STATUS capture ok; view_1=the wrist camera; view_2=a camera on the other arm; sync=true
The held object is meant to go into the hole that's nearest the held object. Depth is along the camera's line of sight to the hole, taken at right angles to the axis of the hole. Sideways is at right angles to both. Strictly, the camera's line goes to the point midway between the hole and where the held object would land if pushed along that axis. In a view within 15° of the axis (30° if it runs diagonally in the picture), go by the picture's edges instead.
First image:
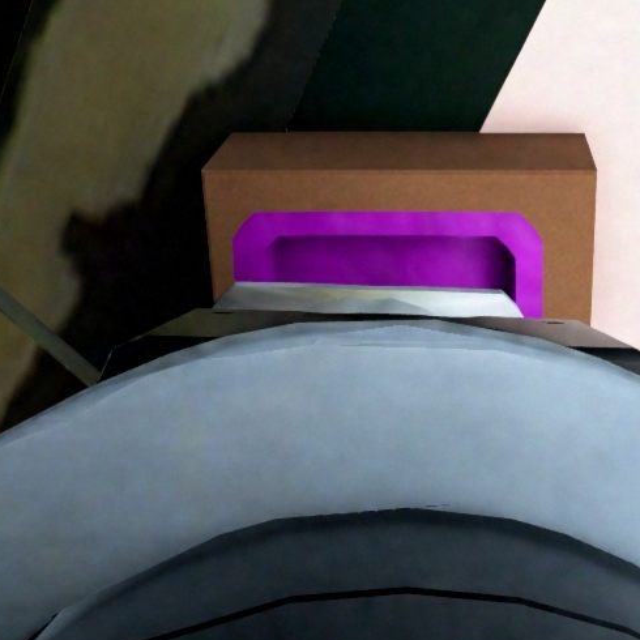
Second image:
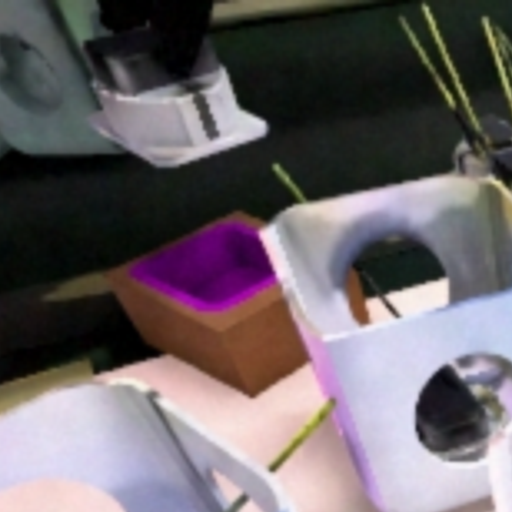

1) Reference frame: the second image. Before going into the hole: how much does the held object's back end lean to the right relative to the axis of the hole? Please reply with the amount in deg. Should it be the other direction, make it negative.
2.7
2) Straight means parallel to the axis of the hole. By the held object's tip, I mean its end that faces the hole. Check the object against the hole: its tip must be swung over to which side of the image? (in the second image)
Right
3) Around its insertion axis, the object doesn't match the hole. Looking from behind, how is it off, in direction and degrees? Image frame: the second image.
Clockwise by 3.5°
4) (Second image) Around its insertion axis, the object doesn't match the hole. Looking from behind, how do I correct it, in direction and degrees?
Counter-clockwise by 3.5°
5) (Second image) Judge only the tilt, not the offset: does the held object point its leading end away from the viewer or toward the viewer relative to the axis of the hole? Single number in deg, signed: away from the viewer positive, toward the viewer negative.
3.4
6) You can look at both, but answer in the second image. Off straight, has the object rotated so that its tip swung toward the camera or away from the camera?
Away from the camera
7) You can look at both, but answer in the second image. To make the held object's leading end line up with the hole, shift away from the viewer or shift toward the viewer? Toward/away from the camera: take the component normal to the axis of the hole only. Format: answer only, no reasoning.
Toward
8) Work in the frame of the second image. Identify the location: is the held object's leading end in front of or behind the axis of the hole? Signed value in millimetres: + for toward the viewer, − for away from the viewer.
-4
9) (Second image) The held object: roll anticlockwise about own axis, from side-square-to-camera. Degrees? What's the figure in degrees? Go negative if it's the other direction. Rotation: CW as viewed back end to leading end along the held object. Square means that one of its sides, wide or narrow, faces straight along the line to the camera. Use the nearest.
25.2
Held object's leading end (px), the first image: [366, 412]
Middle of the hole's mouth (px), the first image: [390, 345]
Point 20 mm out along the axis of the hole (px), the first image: [382, 389]
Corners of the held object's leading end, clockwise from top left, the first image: [209, 276], [526, 286], [506, 533], [216, 530]
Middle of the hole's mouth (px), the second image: [222, 264]
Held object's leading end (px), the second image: [182, 131]
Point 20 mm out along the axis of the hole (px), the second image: [198, 211]
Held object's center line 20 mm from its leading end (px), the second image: [154, 62]
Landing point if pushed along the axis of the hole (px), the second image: [236, 256]
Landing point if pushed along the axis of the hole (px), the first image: [387, 308]
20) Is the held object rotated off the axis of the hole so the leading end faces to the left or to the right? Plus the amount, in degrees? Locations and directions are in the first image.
4.0° left
